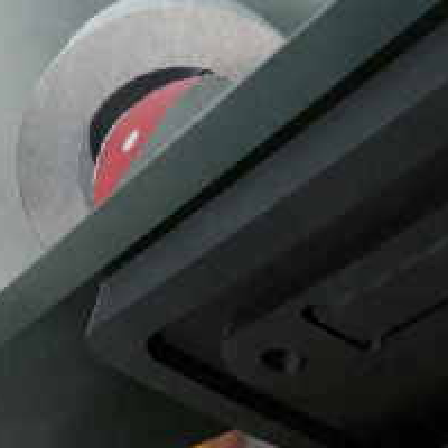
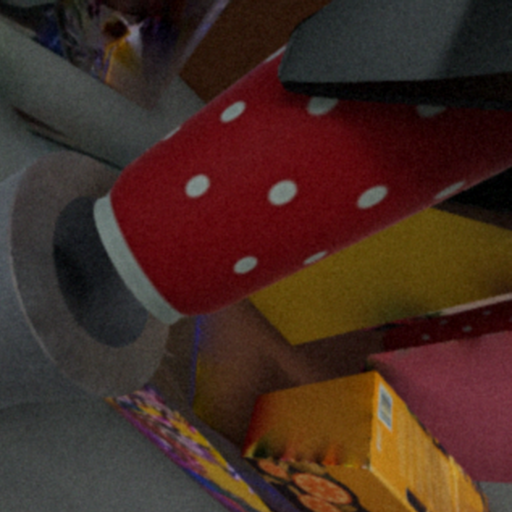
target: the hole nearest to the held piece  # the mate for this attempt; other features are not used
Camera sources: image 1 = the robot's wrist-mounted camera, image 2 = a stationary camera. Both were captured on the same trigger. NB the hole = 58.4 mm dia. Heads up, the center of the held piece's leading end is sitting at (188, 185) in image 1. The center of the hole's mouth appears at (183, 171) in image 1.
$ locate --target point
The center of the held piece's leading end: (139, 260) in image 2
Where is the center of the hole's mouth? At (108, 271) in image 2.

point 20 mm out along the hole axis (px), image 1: (186, 192)
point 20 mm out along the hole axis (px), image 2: (153, 256)
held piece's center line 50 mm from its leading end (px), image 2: (274, 175)
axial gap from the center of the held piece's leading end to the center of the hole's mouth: 13.6 mm
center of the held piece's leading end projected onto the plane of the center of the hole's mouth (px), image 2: (109, 269)
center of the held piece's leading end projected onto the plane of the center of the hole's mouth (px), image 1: (186, 171)
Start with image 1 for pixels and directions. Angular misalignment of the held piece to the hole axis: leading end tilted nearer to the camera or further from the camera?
further
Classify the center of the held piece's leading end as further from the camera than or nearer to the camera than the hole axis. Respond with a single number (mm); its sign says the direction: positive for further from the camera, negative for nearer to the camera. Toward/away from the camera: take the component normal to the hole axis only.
+0.1
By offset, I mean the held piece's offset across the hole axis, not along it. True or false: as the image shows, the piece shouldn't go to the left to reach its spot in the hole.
False
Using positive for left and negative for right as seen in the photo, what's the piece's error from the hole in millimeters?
-1.0 mm
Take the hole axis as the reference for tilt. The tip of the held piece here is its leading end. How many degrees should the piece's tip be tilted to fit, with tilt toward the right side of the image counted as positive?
17.4°
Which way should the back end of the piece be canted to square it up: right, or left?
It should be canted left.
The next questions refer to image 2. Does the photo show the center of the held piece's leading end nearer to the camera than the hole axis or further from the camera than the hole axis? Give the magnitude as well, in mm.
further, 0.9 mm
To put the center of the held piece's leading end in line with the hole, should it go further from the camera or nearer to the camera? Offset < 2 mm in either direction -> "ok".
ok
